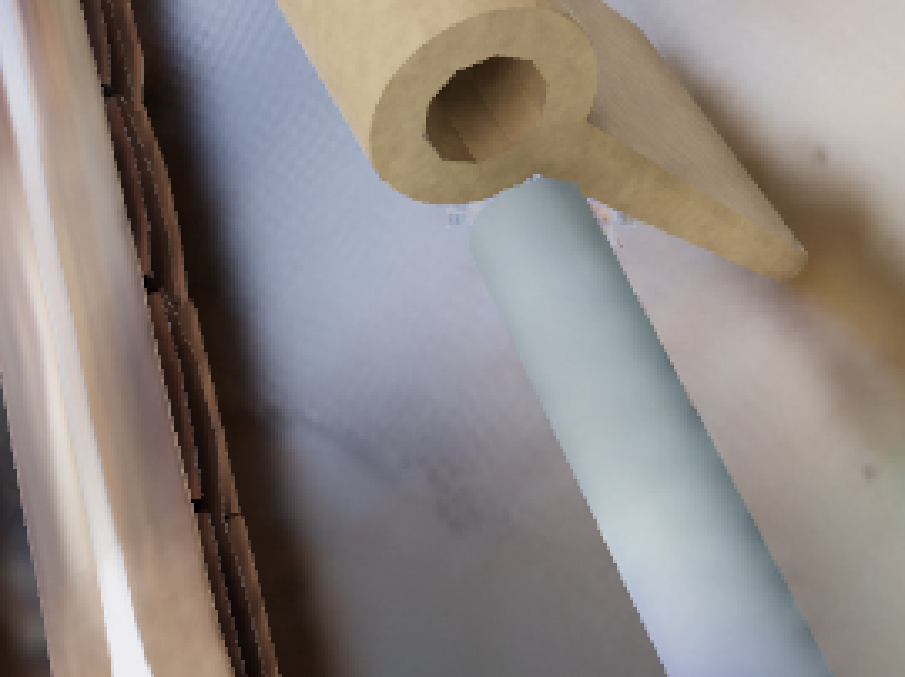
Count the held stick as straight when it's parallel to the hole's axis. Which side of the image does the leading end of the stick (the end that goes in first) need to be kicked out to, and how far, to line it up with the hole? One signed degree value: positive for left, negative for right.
5°
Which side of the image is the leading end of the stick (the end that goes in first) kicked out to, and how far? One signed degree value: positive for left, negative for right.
-5°
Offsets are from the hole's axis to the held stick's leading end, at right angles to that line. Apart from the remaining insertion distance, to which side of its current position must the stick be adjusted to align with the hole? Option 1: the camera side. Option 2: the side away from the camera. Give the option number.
1
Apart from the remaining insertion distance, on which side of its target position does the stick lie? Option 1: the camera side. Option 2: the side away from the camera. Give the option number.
2
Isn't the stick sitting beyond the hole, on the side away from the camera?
Yes
